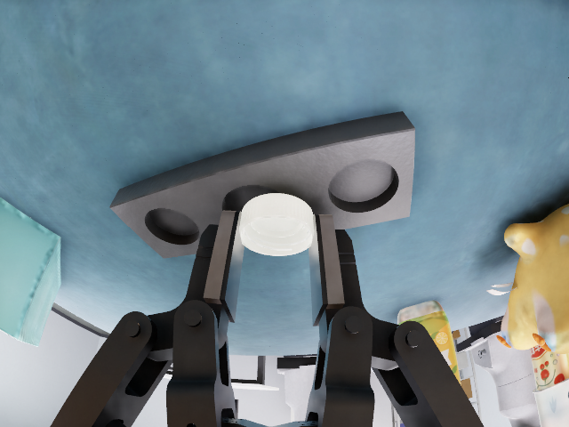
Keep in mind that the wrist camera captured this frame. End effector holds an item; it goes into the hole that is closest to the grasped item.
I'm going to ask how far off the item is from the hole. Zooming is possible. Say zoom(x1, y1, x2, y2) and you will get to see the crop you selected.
zoom(180, 110, 390, 320)
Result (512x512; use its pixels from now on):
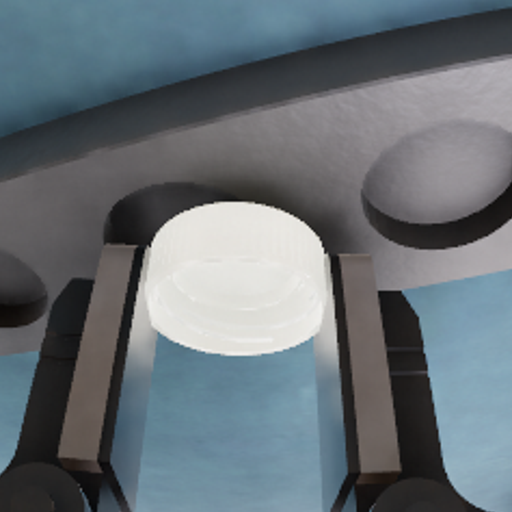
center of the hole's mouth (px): (185, 244)
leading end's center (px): (237, 256)
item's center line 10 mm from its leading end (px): (235, 307)
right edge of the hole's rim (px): (268, 250)
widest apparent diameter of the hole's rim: 166 px
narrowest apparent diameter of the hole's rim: 111 px
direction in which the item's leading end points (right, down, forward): [0.02, -0.80, 0.60]
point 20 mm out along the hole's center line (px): (175, 338)
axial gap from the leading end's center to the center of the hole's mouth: 6 mm
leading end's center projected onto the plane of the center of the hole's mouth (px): (238, 228)
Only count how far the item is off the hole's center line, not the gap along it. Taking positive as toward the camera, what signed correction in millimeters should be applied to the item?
-5 mm
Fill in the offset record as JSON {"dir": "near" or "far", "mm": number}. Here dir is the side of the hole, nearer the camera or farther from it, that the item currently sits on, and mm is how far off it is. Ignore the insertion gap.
{"dir": "near", "mm": 5}
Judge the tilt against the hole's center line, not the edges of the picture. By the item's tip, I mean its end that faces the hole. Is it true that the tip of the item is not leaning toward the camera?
No
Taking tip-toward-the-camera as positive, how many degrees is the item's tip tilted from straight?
4 degrees
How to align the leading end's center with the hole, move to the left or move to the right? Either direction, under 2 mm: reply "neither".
left
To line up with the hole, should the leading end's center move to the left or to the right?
left
